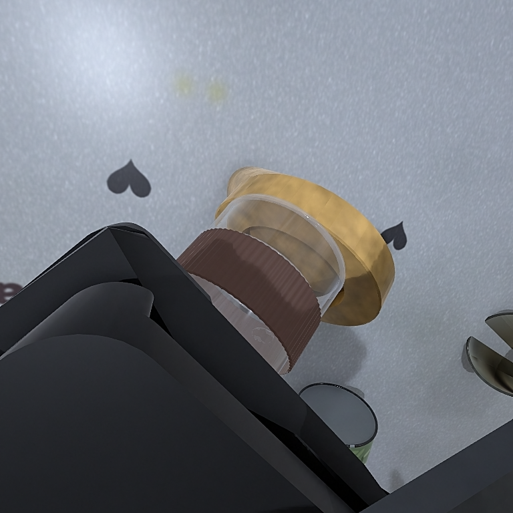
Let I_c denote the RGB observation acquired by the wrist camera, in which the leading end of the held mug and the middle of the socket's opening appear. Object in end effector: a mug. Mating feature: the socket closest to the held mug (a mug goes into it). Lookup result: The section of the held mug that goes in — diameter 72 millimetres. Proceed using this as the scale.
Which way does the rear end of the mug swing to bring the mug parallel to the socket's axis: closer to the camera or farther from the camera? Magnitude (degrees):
farther, 7 degrees
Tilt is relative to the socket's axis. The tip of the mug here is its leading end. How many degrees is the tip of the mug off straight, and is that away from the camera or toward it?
7°, away from the camera
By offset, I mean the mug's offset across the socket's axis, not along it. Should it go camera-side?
No.
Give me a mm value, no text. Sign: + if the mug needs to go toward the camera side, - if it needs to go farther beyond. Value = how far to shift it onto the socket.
-27.3
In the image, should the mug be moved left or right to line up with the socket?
Right
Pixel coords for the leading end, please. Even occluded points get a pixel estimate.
[279, 251]
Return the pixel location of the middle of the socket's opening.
[287, 270]
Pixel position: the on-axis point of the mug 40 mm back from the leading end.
[235, 309]
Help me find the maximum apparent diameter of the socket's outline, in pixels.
121 px
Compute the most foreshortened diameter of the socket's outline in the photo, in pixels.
54 px
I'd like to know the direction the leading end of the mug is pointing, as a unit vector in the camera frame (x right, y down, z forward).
[0.54, -0.66, 0.53]
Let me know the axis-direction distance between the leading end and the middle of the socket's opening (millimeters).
7.5 mm
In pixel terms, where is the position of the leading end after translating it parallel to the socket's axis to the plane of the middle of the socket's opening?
[287, 241]
